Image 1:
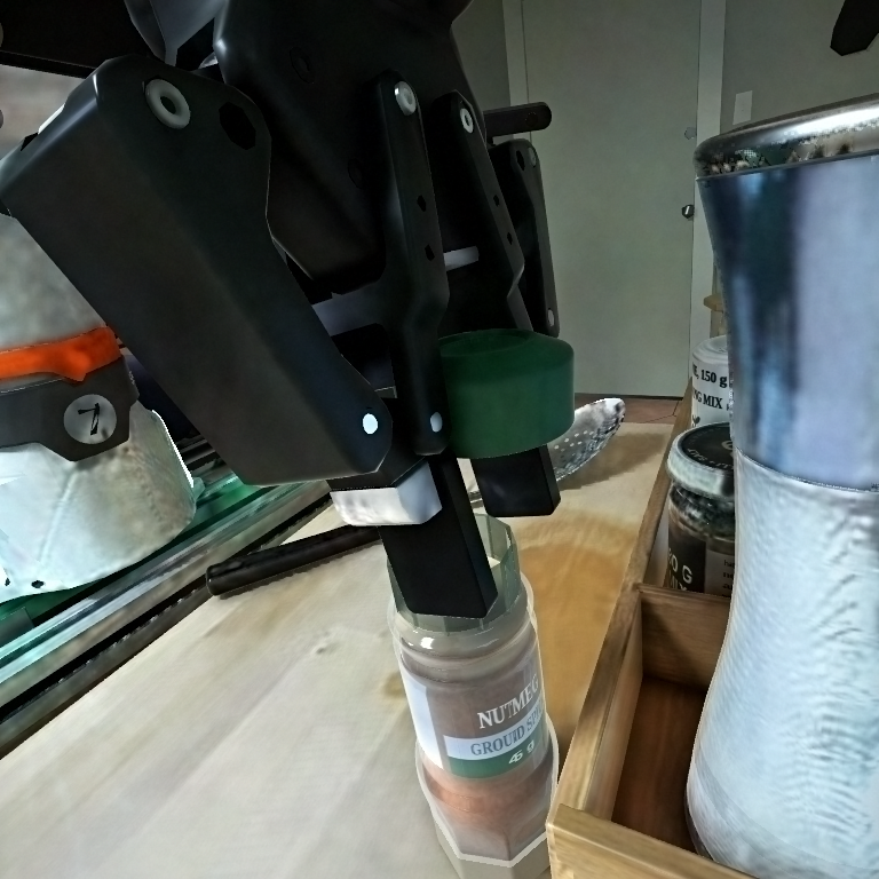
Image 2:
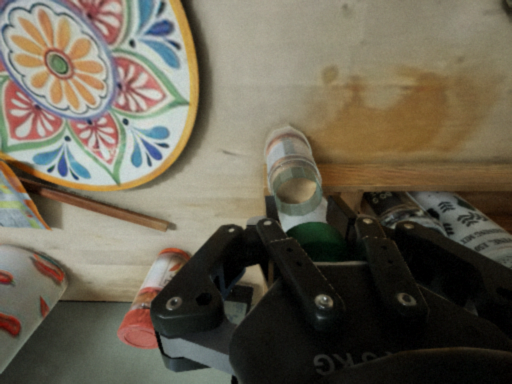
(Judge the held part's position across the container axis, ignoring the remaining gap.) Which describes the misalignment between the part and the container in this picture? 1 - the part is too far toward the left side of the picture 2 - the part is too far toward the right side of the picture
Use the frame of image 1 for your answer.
2
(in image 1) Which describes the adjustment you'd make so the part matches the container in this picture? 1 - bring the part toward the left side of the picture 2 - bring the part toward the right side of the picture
1
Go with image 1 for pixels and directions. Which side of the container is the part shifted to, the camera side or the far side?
The camera side, 2.9 mm.
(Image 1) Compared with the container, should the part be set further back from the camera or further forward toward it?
Further back
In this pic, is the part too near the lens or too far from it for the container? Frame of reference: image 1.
Too near
